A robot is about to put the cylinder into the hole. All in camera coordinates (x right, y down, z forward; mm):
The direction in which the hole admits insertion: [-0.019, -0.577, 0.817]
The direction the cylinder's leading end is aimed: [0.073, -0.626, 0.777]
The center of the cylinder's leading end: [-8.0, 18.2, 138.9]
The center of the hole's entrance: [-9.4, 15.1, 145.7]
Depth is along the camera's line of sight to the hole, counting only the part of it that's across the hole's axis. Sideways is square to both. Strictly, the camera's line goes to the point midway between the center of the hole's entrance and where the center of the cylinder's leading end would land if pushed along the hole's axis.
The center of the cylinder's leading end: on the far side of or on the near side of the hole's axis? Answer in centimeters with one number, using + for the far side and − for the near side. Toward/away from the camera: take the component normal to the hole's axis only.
-0.1
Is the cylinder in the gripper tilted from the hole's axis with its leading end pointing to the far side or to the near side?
near side
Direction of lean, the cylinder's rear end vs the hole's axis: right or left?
left
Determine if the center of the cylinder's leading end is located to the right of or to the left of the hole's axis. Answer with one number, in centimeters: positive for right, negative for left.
0.1
